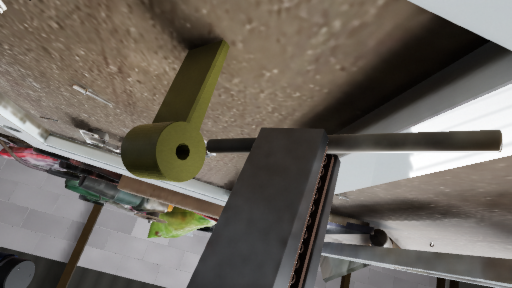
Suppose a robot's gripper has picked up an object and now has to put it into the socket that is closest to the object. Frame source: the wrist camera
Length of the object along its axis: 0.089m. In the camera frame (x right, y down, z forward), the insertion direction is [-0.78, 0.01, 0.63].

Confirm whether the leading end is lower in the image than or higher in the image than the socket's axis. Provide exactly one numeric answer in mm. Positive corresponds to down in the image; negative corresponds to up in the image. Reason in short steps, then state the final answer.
Leading end at (210, 146), socket at (182, 151)
Gap along the axis ≈ 14.1 mm
Pushed straight in, it lands at (187, 146)
Its miss has a component of 5.5 px up in the image
Scale that way ≈ 2.37 px/mm
Offset = 5.5 / 2.37 = 2.3 mm
Answer: -2.3
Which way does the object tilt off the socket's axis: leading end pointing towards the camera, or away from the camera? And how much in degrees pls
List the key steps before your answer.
Leading end at (210, 146)
50 mm back along its center line: (336, 144)
If it were straight, that would be at (328, 145)
The difference has a component of 9.9 px away from the camera
At about 1.45 px/mm, that's 9.9 / 1.45 = 6.8 mm
Its back end leans asin(6.8 / 50) = 8° that way, so its leading end points towards the camera
Answer: towards, 8°
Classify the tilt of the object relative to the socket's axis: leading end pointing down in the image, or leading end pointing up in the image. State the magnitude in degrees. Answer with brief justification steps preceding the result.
Leading end at (210, 146)
50 mm back along its center line: (336, 144)
If it were straight, that would be at (328, 145)
The difference has a component of 1.9 px up in the image
At about 3.36 px/mm, that's 1.9 / 3.36 = 0.6 mm
Its back end leans asin(0.6 / 50) = 1° that way, so its leading end points down in the image
Answer: down, 1°
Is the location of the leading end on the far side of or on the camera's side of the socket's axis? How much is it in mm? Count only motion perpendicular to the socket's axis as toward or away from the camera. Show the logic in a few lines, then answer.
Leading end at (210, 146), socket at (182, 151)
Gap along the axis ≈ 14.1 mm
Pushed straight in, it lands at (187, 146)
Its miss has a component of 4.9 px away from the camera
Scale that way ≈ 1.94 px/mm
Offset = 4.9 / 1.94 = 2.5 mm
Answer: far side, 2.5 mm
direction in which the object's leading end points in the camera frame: [-0.85, 0.02, 0.52]
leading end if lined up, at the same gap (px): (205, 152)
